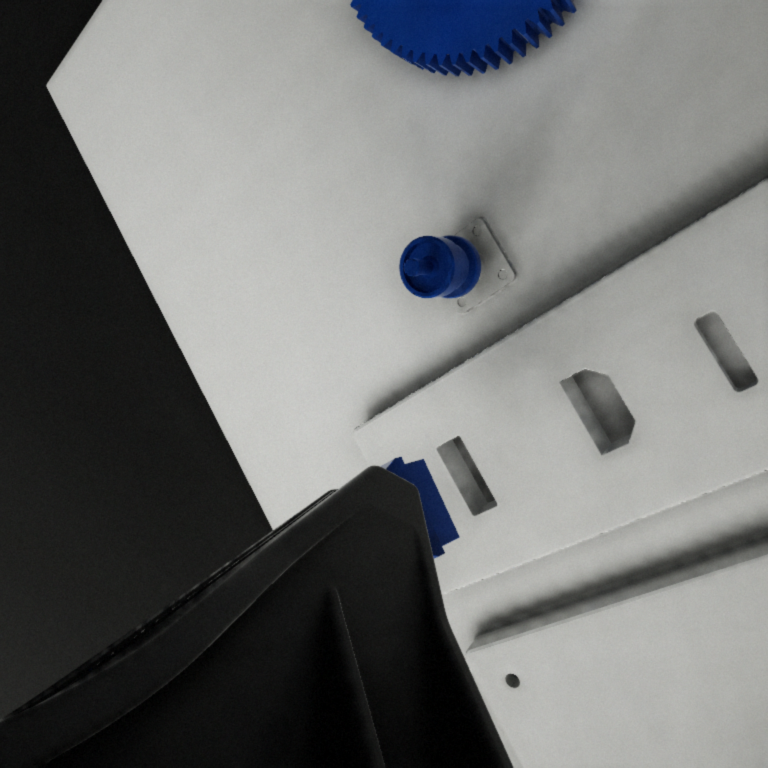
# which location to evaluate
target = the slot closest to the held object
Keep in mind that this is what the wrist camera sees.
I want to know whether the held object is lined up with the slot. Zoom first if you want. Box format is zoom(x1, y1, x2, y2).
zoom(370, 380, 580, 590)
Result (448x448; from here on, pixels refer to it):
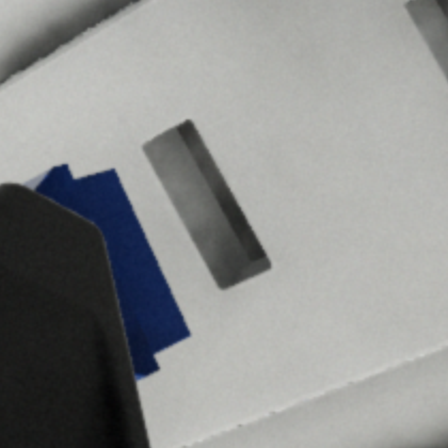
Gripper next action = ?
Swing the held object's rear end 6° to the right and 6° toward the bottom of the picture, pivoting on its leading end. Move the held object 2 mm to the left and 1 mm toward the bottom of the picture. Then push it straight in.
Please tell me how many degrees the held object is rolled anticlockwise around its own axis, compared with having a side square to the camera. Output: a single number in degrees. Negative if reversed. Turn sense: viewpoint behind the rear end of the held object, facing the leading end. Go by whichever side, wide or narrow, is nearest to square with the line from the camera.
4
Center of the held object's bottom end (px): (128, 262)
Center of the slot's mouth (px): (205, 204)
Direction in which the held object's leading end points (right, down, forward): [0.57, -0.05, 0.82]
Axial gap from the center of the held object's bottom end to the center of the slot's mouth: 25 mm
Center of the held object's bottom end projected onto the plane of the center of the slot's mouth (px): (219, 194)
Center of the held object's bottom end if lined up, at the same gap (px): (112, 273)
